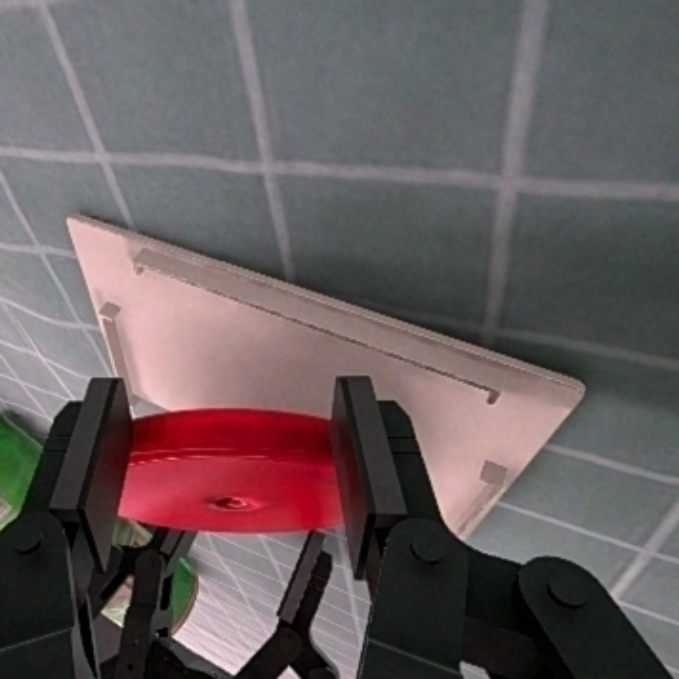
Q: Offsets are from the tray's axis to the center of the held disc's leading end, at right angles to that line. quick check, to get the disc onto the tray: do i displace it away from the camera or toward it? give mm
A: toward the camera, 7.8 mm

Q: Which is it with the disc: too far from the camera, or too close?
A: Too far from the camera, 7.8 mm.

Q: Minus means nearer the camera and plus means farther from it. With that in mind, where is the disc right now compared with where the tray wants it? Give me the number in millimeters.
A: +7.8 mm

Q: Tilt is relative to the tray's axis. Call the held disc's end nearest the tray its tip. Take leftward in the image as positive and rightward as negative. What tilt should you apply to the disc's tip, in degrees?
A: -27°

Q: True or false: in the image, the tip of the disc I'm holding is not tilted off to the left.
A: False
